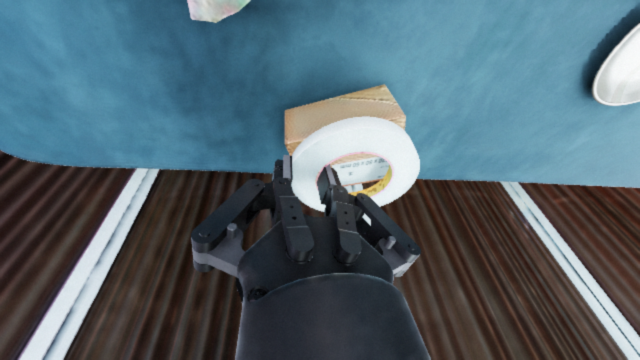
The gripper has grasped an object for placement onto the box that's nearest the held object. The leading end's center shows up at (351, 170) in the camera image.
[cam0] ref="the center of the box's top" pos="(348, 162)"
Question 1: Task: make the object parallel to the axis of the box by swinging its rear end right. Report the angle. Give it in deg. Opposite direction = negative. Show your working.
Leading end at (351, 170)
10 mm back along its center line: (353, 178)
If it were straight, that would be at (353, 178)
The difference has a component of 0.3 px left
At about 1.06 px/mm, that's 0.3 / 1.06 = 0.3 mm
Its rear end leans asin(0.3 / 10) = 2° that way, so its leading end points right
Answer: +2

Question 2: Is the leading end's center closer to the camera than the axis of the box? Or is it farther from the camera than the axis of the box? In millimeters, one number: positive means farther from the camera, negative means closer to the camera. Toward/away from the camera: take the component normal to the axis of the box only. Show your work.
Leading end at (351, 170), box at (348, 162)
Gap along the axis ≈ 17.8 mm
Pushed straight on, it lands at (349, 157)
Its miss has a component of 4.1 px closer to the camera
Scale that way ≈ 0.66 px/mm
Offset = 4.1 / 0.66 = 6.2 mm
Answer: -6.2

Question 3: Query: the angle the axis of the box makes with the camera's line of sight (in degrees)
47

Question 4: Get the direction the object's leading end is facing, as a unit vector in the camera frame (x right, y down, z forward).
[-0.04, -0.79, 0.61]
